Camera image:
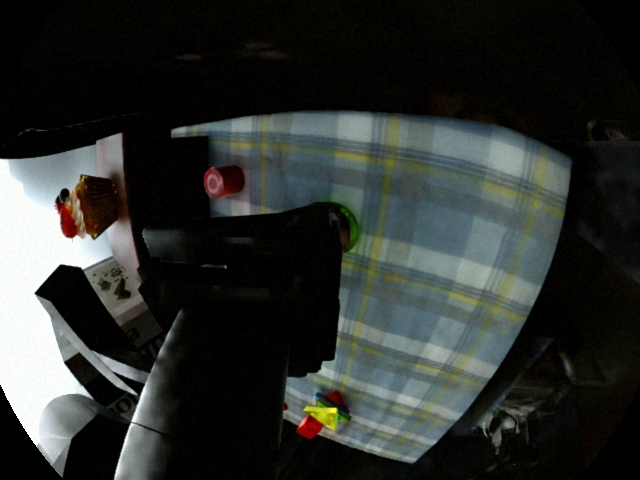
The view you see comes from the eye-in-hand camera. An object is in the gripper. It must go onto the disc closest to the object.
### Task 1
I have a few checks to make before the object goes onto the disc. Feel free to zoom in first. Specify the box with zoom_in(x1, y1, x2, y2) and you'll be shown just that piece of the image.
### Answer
zoom_in(280, 170, 390, 280)
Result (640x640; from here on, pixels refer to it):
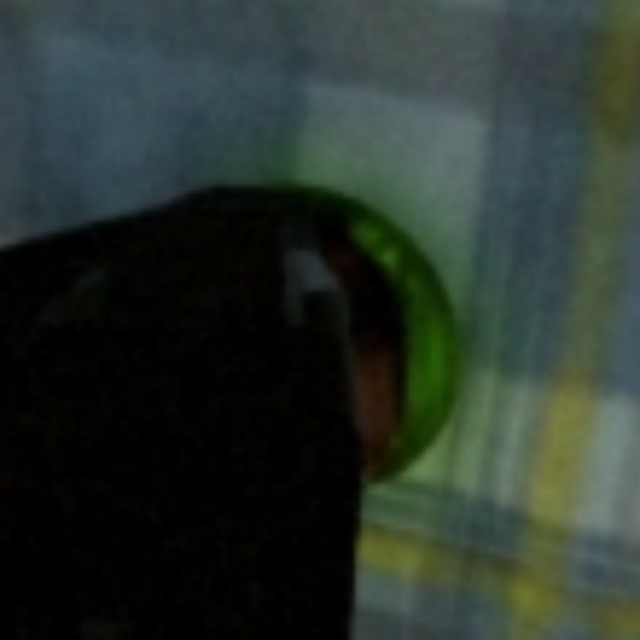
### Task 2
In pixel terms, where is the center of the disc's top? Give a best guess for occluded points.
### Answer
(287, 351)
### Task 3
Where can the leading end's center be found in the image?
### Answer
(256, 346)
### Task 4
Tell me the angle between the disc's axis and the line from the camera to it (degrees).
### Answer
29.5
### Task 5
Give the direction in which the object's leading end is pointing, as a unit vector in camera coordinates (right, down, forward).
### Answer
[0.36, -0.49, 0.80]
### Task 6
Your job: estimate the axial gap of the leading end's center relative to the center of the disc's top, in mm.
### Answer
4.5
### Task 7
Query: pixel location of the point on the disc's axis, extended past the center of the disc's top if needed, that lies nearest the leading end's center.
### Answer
(273, 360)
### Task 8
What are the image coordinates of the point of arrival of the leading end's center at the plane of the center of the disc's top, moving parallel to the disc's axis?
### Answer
(269, 337)
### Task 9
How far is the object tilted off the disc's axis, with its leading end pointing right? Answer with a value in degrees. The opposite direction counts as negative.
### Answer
-4.3
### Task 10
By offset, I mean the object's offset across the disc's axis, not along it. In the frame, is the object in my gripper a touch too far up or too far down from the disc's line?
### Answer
up
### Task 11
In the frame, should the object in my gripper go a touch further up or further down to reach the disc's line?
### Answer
down
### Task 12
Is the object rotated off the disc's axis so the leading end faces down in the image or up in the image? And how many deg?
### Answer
9.9° up
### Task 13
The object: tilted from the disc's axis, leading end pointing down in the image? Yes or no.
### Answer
No
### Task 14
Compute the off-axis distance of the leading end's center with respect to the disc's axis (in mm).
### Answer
3.1
